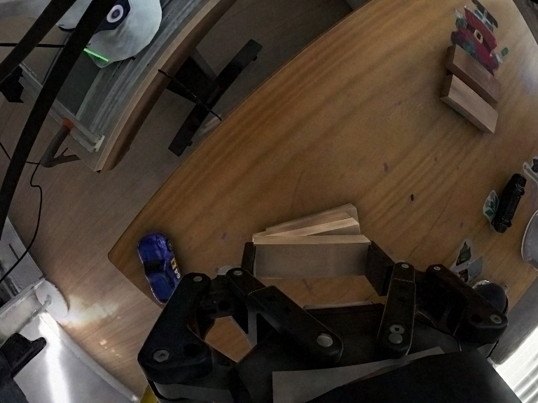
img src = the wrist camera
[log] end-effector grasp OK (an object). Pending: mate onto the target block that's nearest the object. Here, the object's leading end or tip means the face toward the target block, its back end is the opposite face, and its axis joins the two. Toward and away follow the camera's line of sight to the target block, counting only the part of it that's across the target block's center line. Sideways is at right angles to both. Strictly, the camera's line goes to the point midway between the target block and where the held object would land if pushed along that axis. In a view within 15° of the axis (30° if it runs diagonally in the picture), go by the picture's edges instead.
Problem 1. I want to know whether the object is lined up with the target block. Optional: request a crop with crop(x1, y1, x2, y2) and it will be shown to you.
crop(210, 180, 410, 380)
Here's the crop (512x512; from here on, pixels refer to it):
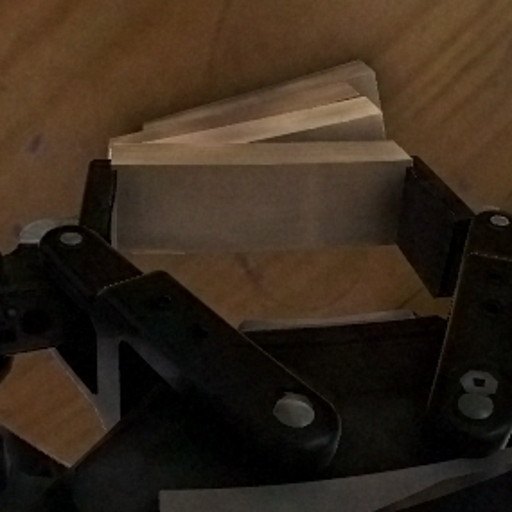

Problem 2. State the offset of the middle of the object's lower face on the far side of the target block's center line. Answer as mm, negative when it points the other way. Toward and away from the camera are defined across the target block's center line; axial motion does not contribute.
-0.2

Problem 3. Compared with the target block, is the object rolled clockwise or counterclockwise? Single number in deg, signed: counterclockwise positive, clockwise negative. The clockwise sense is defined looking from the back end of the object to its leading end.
-12.2

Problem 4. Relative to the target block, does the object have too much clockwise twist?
Yes.

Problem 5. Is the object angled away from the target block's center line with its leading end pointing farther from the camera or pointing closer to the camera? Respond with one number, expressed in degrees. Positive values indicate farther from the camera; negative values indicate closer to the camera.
1.6

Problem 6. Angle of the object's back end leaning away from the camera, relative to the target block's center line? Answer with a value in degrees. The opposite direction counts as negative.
-1.6

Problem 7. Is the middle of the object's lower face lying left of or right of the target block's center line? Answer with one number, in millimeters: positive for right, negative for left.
0.2

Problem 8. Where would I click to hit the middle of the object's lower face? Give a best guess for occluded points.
(255, 185)

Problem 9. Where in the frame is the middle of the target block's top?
(253, 183)

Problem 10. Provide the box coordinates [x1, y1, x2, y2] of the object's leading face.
[112, 139, 393, 226]

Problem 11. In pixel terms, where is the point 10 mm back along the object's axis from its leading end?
(262, 201)

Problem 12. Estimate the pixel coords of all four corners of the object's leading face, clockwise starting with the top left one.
(112, 142), (393, 139), (381, 220), (113, 226)

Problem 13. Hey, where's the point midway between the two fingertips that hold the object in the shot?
(253, 178)

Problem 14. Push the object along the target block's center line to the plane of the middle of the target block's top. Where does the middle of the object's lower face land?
(254, 182)

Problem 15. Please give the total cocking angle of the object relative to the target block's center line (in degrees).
1.7°
